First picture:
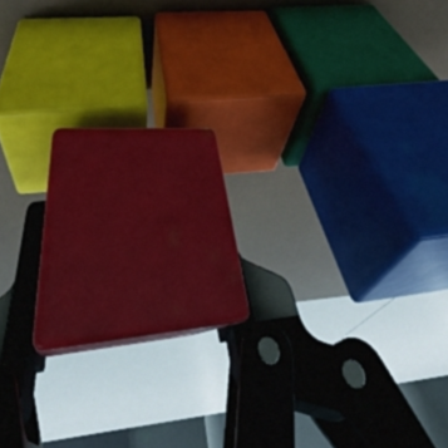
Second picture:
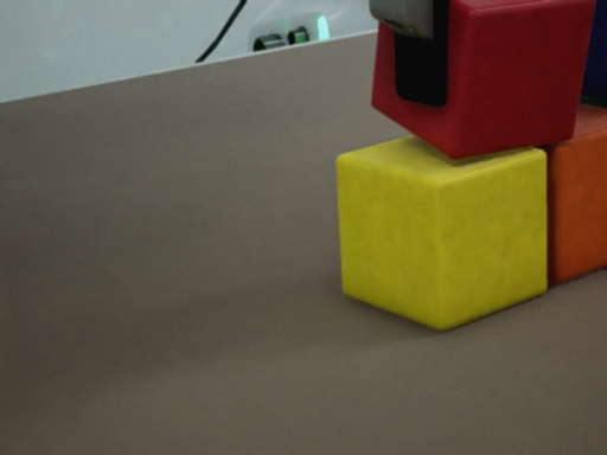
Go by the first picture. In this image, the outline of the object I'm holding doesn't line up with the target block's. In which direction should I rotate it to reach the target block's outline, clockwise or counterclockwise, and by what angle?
Counterclockwise, 9°.
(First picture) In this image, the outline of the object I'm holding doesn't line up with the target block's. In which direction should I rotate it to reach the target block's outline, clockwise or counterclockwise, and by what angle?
Counterclockwise, 9°.
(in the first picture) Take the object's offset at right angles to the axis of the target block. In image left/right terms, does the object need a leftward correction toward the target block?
Yes
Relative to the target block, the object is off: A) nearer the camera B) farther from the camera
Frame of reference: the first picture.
A
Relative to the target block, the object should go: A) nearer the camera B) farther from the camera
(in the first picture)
B
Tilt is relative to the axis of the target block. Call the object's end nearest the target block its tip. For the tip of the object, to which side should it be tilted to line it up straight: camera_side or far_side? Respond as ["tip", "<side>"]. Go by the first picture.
["tip", "far_side"]
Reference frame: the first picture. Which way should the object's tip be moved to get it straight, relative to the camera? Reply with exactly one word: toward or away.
away
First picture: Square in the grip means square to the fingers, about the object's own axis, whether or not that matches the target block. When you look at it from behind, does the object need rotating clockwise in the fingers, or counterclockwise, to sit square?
counterclockwise
